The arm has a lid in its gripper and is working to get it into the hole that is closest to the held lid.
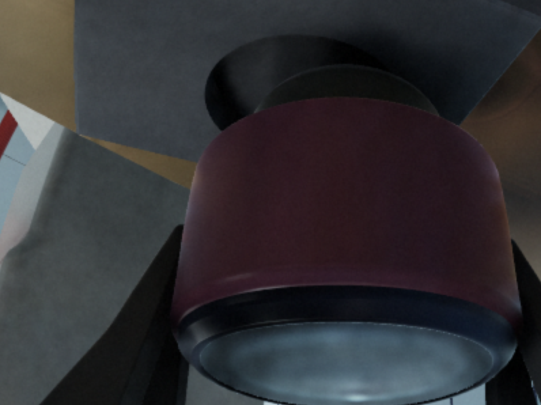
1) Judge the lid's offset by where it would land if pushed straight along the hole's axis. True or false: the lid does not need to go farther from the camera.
True
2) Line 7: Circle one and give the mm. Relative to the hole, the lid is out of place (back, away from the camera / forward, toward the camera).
Back, away from the camera, 4.9 mm
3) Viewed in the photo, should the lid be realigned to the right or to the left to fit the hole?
Left
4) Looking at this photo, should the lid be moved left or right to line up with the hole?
It should be moved left.
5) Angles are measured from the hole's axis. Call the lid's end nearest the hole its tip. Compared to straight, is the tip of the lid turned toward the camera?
No
